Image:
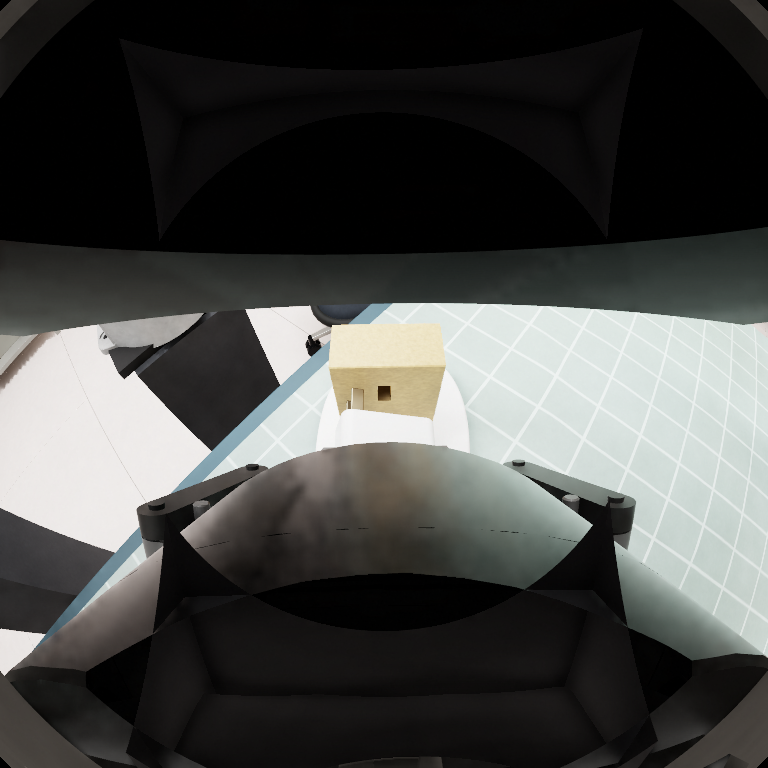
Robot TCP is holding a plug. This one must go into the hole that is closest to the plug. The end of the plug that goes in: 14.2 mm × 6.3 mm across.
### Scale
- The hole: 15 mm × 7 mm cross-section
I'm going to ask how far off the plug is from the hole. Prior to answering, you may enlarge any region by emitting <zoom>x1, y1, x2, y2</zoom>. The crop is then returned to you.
<zoom>300, 350, 410, 460</zoom>
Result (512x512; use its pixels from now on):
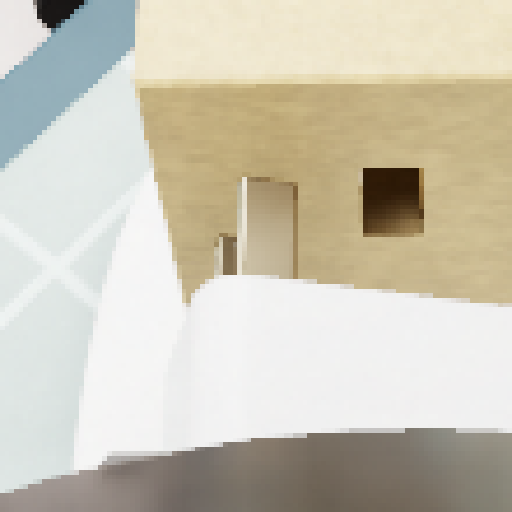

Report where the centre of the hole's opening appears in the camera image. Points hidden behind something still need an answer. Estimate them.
(392, 202)

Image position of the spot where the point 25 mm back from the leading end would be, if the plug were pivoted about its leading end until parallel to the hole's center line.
(251, 417)

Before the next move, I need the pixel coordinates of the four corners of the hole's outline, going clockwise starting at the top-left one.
(360, 168), (424, 166), (422, 235), (362, 236)

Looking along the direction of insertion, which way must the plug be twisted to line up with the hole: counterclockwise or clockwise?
counterclockwise

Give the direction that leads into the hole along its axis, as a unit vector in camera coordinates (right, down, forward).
[-0.02, -0.84, 0.54]

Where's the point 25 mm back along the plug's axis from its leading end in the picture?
(250, 416)

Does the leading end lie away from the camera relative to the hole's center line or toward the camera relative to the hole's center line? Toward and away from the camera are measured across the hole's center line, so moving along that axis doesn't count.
toward

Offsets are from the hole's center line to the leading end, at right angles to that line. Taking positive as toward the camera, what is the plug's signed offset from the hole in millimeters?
+4.3 mm

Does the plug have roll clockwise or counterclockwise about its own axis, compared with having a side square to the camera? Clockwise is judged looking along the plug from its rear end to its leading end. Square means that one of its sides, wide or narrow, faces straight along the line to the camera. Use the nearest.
clockwise

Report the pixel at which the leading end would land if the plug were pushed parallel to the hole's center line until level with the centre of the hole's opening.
(256, 182)

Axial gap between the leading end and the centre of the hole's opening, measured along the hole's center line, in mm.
3.7 mm

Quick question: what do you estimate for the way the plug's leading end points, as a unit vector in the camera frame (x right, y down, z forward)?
[-0.02, -0.83, 0.55]
